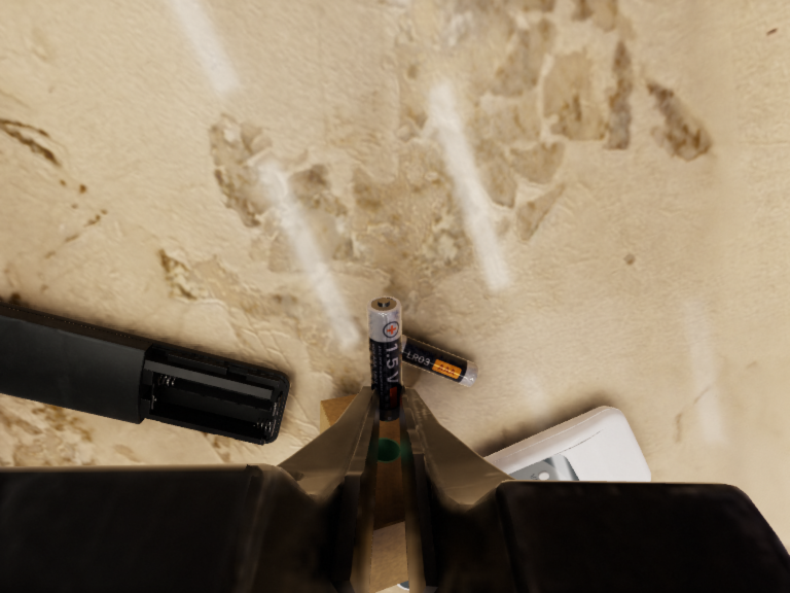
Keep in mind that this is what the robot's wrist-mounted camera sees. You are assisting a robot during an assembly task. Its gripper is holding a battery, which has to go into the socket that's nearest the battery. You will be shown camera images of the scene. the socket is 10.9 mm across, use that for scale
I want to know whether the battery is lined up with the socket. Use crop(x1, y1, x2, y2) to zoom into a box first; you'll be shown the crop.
crop(270, 270, 480, 480)
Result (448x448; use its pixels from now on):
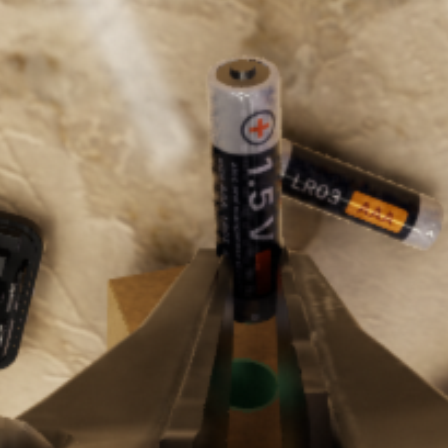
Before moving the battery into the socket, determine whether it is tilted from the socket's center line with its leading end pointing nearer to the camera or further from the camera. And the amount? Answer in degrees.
Further, 7°
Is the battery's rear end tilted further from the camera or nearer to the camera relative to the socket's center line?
Nearer
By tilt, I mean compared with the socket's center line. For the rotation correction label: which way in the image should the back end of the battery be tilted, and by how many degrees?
Right, 6°
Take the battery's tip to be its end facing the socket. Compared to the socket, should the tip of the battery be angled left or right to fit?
Left.
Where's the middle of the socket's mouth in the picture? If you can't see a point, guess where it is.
(244, 384)
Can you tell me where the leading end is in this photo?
(251, 301)
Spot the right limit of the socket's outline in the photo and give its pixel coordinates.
(277, 387)
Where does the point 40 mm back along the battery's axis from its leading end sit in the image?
(243, 91)
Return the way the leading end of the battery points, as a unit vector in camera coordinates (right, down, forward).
[0.02, 0.87, 0.50]
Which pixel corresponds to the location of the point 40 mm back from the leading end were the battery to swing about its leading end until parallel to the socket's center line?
(273, 76)
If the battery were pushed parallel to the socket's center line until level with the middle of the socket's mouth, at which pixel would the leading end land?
(243, 381)
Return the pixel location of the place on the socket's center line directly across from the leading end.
(252, 303)
